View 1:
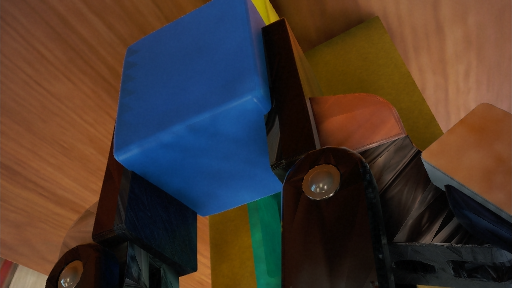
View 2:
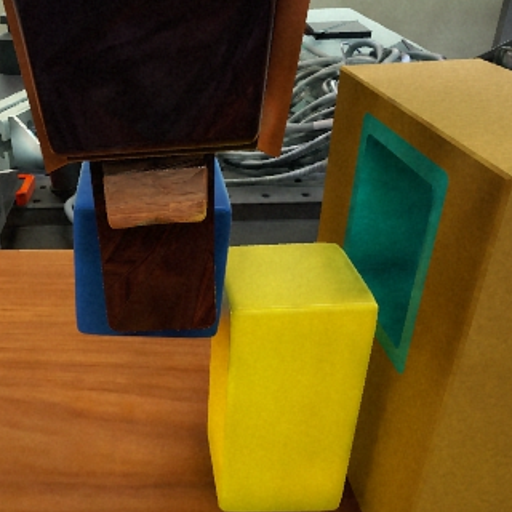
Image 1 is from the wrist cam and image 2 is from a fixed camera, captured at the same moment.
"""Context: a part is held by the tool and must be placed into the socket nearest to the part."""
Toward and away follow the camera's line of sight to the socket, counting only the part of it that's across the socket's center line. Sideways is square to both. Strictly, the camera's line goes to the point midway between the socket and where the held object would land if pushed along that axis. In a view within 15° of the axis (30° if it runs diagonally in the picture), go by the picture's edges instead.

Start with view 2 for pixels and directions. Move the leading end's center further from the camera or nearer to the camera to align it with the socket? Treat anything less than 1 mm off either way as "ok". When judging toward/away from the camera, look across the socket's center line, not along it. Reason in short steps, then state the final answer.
View 2: leading end at [218, 243], socket at [382, 236]
View 1: leading end at [251, 145], socket at [310, 205]
Let g be the gap along the axis, d the offset away from view 2's camera, and s the offset downward in view 2
s ≈ 0.2 mm
In view 2 it looks 32.5 mm out along the axis: 0.93 g + 0.37 d = 32.5
In view 1 it looks -0.4 mm across the axis (right is positive): 1.0 d - 0.01 s = -0.4
Solving: g = 35.1 mm, d = -0.4 mm
Answer: ok
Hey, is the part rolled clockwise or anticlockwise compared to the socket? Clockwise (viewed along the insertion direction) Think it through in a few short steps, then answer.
Across its leading end, its midline runs from [211, 302] to [225, 177]
Matched to the socket, that would run from [211, 303] to [225, 176]
So it's rolled about 2° clockwise
Answer: Clockwise
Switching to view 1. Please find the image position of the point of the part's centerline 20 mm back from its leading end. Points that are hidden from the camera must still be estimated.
[207, 98]
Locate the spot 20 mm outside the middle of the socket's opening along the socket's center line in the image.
[281, 174]
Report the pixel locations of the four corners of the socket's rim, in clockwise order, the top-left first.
[253, 178], [348, 138], [384, 240], [268, 279]
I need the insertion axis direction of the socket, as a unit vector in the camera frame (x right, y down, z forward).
[0.49, 0.52, 0.70]
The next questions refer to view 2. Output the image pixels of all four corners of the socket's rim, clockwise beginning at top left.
[367, 131], [435, 188], [398, 351], [345, 270]
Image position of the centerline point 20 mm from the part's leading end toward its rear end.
[126, 241]
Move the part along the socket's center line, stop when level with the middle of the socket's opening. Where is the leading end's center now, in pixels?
[383, 237]
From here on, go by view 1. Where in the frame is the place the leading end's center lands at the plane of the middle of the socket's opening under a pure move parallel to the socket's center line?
[309, 205]
